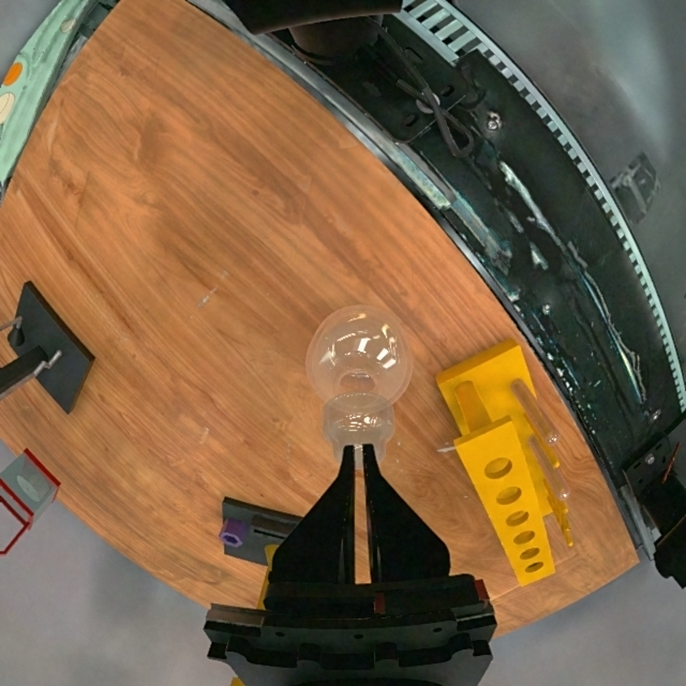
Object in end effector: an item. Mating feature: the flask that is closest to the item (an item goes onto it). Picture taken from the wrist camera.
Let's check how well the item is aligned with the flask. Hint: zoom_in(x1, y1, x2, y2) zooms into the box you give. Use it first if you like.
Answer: zoom_in(290, 330, 450, 490)
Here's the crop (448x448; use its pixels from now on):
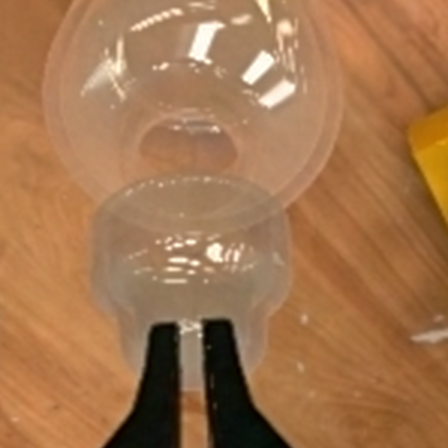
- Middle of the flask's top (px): (187, 164)
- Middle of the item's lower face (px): (188, 229)
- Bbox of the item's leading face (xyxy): [88, 168, 288, 281]
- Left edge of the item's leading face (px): (88, 229)
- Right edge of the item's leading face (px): (287, 228)
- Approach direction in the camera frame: [0.08, -0.38, 0.92]
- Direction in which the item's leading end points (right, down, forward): [-0.01, -0.70, 0.72]
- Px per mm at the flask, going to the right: 4.6
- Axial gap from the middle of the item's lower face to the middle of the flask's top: 0.0264 m
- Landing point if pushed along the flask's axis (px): (194, 163)
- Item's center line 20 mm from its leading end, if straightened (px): (183, 291)
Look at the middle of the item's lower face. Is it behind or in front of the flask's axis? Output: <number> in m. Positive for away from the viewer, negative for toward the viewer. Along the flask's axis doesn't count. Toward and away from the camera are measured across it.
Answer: -0.0005
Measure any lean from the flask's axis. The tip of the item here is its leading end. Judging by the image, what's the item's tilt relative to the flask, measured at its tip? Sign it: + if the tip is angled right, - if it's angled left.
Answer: -6.0°
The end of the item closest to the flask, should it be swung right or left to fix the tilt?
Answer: It should be swung right.
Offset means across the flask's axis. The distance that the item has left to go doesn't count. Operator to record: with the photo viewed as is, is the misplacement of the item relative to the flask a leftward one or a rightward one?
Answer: Rightward
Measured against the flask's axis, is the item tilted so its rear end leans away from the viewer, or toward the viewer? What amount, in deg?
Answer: 21.7° away
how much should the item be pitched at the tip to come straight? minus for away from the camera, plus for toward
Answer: -21.7°
